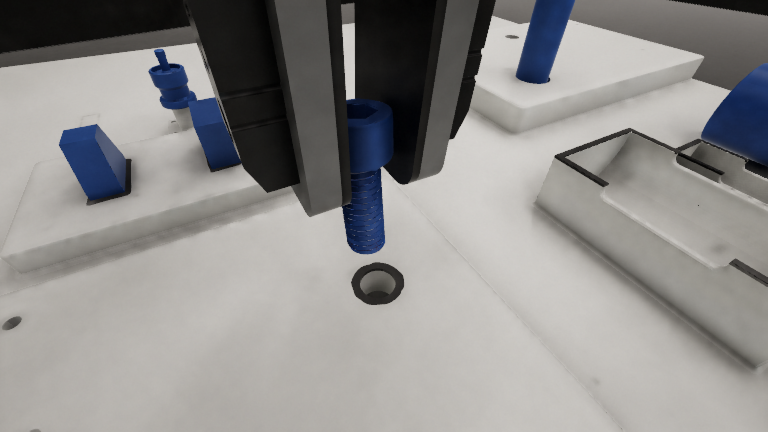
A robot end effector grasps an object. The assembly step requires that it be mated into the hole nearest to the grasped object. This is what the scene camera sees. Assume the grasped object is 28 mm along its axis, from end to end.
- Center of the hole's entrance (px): [377, 282]
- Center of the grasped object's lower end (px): [366, 241]
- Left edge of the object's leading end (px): [347, 242]
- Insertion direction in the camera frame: [-0.01, 0.73, 0.68]
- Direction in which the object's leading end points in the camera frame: [0.03, 0.79, 0.61]
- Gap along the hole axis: 15.5 mm
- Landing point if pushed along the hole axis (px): [368, 283]
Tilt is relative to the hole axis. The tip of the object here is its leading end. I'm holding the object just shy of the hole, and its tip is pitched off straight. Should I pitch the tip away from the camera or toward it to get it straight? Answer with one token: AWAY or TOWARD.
AWAY
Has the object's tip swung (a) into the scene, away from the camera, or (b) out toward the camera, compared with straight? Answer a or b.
b
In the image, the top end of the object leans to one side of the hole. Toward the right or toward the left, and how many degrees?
Toward the left, 2°
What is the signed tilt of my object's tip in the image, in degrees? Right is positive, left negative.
2°
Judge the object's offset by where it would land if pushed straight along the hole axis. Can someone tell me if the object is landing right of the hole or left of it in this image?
It's landing left of it.
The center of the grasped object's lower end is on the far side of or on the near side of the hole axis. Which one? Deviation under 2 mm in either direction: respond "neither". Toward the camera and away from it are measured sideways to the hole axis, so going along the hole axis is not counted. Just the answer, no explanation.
neither
